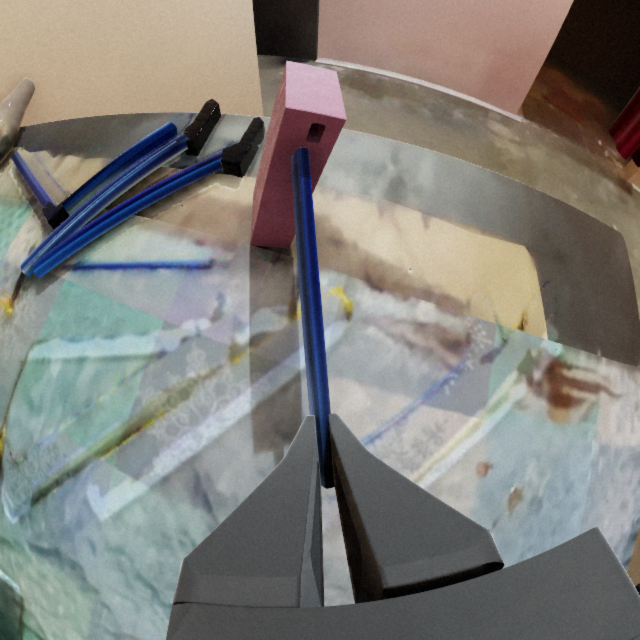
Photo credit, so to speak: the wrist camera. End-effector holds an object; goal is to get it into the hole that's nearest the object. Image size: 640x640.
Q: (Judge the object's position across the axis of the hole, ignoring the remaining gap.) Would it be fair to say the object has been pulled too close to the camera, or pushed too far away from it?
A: pushed

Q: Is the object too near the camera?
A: No

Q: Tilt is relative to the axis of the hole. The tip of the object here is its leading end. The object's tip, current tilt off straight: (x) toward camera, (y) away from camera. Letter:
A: x

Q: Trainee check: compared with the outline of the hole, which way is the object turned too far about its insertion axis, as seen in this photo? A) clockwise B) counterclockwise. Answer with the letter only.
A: A

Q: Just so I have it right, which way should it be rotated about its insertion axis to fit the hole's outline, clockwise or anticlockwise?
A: Anticlockwise

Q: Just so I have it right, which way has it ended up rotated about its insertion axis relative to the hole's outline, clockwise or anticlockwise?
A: Clockwise

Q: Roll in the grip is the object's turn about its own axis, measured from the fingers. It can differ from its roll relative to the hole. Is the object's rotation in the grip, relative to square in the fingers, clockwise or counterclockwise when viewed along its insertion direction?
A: Clockwise

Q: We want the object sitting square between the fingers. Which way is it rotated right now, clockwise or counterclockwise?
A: Right now it's rotated clockwise, by 26°.

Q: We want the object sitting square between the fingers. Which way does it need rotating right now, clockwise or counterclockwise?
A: It needs rotating counterclockwise, by 26°.

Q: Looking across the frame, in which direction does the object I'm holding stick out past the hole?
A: To the left.

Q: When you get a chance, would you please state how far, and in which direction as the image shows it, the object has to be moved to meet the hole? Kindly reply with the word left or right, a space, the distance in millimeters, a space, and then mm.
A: right 6.9 mm
